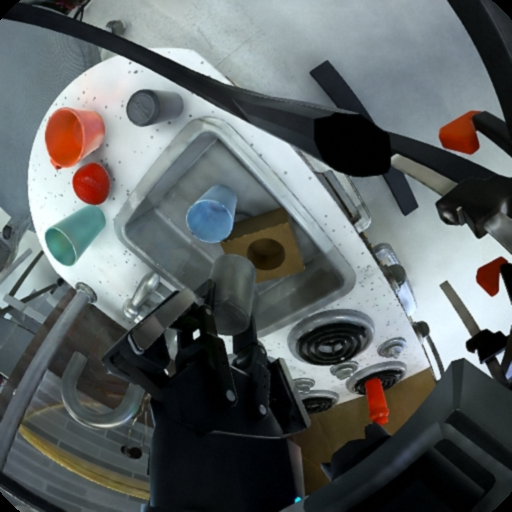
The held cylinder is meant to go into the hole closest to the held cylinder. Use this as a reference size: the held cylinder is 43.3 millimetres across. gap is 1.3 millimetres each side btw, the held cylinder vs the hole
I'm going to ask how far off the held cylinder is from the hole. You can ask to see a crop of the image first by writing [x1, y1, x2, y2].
[170, 160, 350, 340]
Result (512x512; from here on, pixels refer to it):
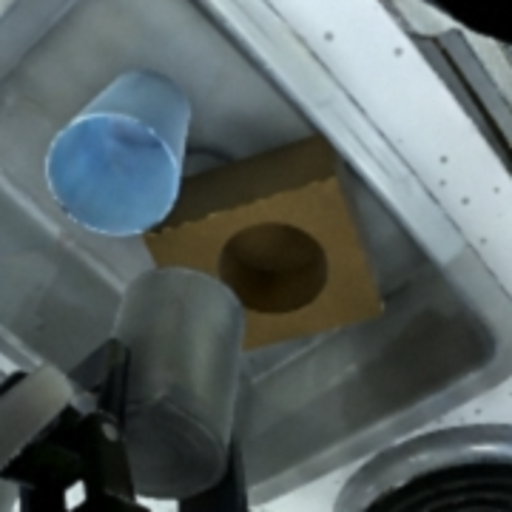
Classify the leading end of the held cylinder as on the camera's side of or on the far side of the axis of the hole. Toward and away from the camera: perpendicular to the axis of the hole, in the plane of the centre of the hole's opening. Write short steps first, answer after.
Leading end at (182, 317), hole at (272, 270)
Gap along the axis ≈ 52.5 mm
Pushed straight in, it lands at (201, 236)
Its miss has a component of 23.4 px towards the camera
Scale that way ≈ 2.05 px/mm
Offset = 23.4 / 2.05 = 11.4 mm
Answer: camera's side
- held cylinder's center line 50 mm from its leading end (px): (157, 427)
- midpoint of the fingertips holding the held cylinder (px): (156, 403)
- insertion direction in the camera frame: [0.07, -0.57, 0.82]
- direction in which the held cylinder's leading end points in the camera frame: [0.08, -0.58, 0.81]
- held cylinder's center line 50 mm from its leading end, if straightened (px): (157, 426)
